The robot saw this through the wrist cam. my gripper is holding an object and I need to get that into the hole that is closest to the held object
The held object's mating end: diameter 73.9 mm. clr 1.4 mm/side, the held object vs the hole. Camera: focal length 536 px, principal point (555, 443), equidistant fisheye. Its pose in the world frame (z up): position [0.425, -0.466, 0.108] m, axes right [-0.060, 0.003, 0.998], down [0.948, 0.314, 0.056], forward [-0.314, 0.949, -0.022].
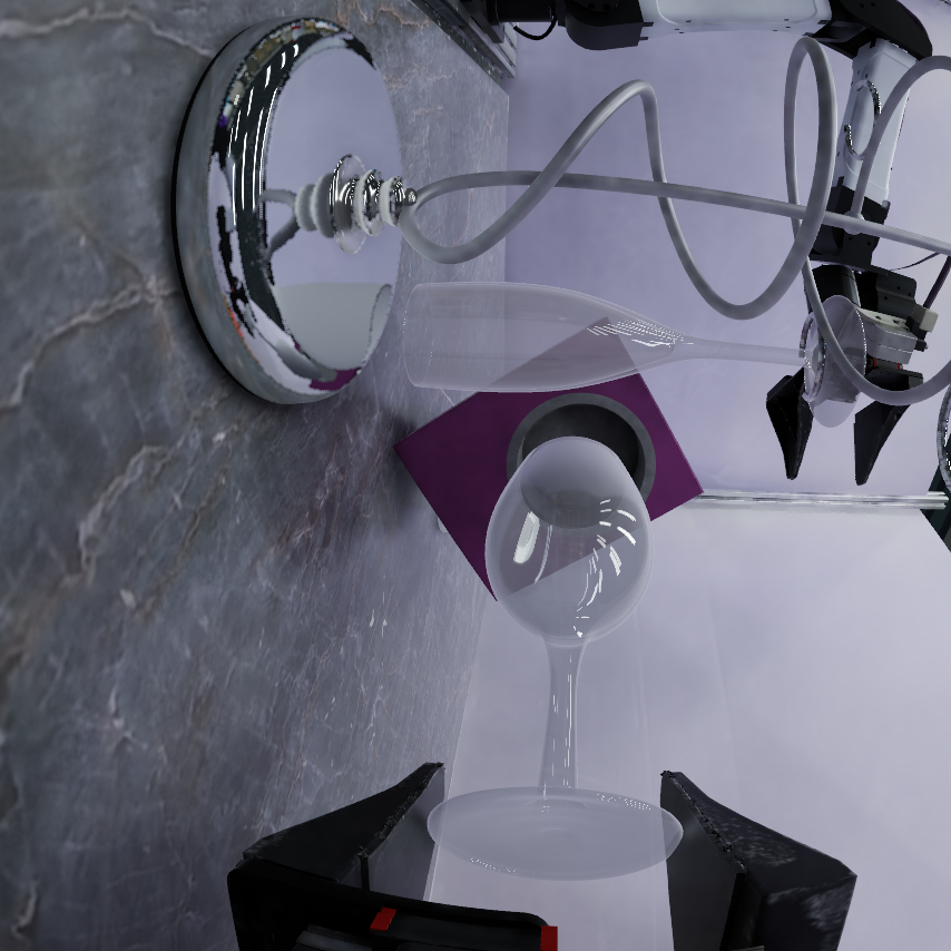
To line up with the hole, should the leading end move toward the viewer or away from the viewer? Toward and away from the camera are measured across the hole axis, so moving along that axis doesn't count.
toward
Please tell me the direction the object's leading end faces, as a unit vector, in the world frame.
[-0.71, 0.71, 0.00]
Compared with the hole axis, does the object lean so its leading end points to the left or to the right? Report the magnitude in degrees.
right, 1.1 degrees
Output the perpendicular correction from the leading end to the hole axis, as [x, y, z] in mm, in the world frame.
[-3.1, -1.9, 4.8]
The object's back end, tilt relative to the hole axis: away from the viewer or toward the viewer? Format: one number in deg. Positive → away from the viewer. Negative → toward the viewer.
14.0
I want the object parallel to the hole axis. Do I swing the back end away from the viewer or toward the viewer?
toward
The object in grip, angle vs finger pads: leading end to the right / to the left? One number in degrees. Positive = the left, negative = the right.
-1.0
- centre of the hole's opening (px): (581, 467)
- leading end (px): (572, 485)
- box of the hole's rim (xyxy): [517, 403, 645, 527]
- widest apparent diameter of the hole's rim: 128 px
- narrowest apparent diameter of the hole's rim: 123 px
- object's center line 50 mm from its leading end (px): (570, 540)
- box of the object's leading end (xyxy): [516, 435, 628, 531]
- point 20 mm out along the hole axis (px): (581, 477)
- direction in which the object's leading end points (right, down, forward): [0.05, -0.45, 0.89]
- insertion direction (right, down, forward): [0.03, -0.22, 0.97]
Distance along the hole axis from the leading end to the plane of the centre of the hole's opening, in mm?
Can't tell exactly from this far: about 21 to 53 mm. A closer look would help.
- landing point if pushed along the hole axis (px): (572, 473)
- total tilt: 14.0 degrees
